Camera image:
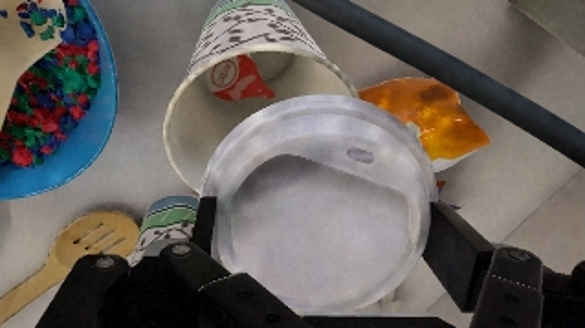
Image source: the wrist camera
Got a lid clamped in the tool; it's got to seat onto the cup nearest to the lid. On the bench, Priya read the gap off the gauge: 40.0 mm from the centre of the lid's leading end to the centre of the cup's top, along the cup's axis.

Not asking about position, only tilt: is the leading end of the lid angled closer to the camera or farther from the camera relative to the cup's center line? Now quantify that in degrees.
18° farther
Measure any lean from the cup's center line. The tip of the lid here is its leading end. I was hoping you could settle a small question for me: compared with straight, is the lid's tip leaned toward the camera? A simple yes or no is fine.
No
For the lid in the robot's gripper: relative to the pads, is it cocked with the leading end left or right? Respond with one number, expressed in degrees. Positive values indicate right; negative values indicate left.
2
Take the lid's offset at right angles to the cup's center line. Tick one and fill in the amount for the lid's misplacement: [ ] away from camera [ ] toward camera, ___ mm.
Away from camera, 8.9 mm
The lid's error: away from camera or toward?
Away from the camera.
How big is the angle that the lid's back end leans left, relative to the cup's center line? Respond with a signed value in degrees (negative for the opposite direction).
1
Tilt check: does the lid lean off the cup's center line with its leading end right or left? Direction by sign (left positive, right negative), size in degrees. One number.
-1
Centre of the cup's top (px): [264, 140]
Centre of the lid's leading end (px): [316, 211]
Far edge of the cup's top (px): [279, 209]
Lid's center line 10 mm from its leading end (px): [319, 224]
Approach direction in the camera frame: [-0.06, -0.68, 0.73]
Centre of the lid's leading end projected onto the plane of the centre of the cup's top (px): [301, 149]
